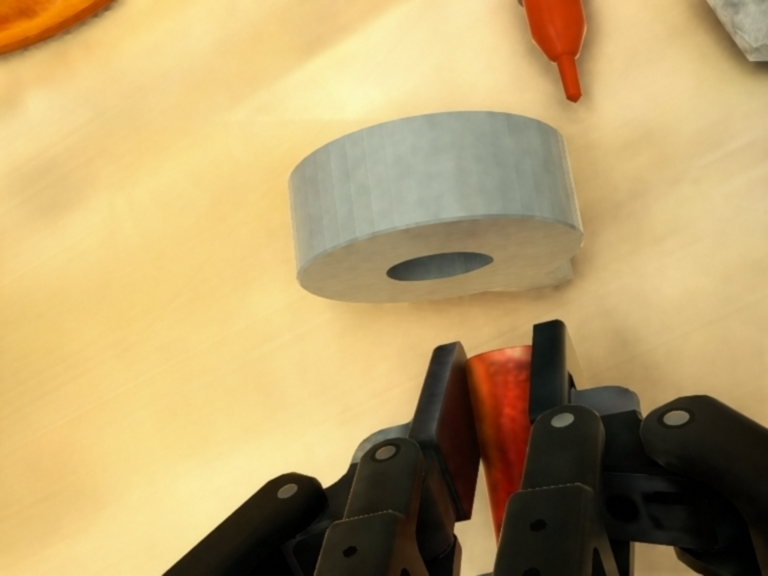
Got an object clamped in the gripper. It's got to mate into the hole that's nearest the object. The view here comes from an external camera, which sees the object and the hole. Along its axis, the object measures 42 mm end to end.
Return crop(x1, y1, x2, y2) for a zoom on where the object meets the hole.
crop(280, 176, 680, 576)
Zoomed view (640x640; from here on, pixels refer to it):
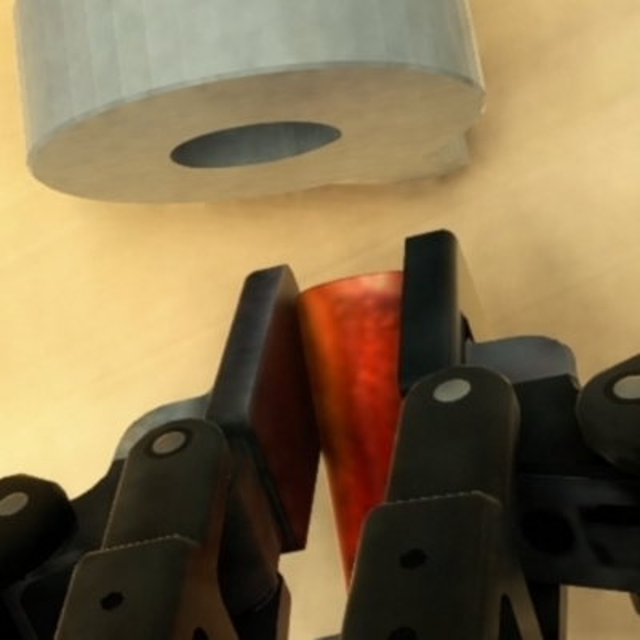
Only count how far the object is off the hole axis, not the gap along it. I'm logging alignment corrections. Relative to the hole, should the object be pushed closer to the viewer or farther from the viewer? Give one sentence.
It should be pushed closer to the viewer.
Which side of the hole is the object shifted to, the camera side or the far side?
The far side, 5 mm.
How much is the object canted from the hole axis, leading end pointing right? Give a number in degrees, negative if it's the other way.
-1.0
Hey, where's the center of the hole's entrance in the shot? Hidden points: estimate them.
(255, 145)
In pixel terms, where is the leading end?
(365, 284)
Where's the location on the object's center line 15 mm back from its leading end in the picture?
(384, 391)
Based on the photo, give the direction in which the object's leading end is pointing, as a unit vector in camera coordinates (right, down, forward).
[-0.14, -0.96, 0.26]
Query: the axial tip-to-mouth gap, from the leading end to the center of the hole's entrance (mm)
21
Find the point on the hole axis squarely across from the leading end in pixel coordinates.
(276, 290)
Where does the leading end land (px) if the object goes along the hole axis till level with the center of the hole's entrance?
(342, 142)
